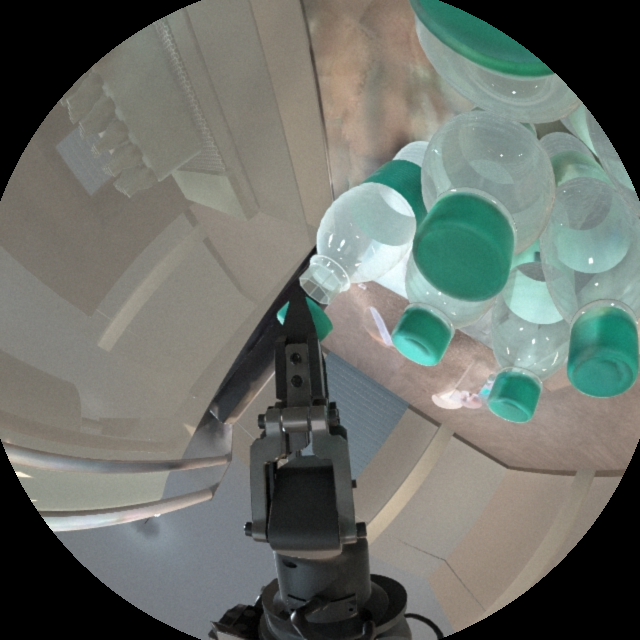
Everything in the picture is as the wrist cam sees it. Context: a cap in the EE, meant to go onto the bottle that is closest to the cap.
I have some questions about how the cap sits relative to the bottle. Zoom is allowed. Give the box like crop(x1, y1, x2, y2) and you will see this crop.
crop(270, 240, 370, 340)
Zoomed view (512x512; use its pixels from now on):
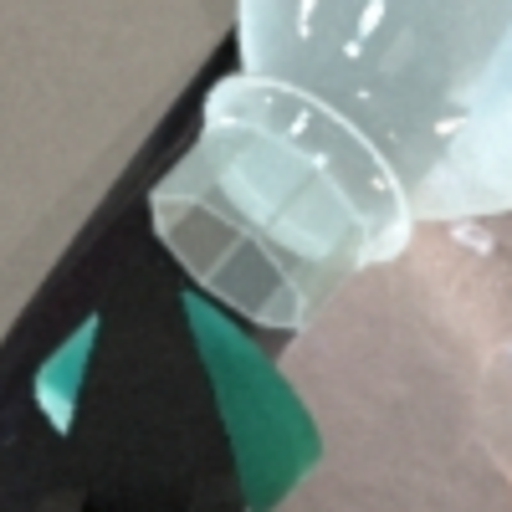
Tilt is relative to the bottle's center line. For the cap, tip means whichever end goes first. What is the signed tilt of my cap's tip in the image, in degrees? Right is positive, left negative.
5°
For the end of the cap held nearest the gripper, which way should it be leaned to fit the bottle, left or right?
right
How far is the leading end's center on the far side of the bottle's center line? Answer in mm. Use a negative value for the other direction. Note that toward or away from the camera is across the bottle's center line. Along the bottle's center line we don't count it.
-3.7
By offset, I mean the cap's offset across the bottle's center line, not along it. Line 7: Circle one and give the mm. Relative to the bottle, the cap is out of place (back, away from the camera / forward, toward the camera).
Forward, toward the camera, 3.7 mm
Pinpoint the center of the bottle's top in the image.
(227, 263)
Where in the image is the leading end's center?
(226, 370)
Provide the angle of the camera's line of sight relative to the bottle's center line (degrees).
69
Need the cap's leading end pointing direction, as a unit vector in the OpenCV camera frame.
[0.67, -0.69, 0.27]
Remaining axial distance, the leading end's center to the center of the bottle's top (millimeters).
11.7 mm
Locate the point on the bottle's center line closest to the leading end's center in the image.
(167, 331)
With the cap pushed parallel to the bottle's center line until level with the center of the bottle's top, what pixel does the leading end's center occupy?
(286, 298)
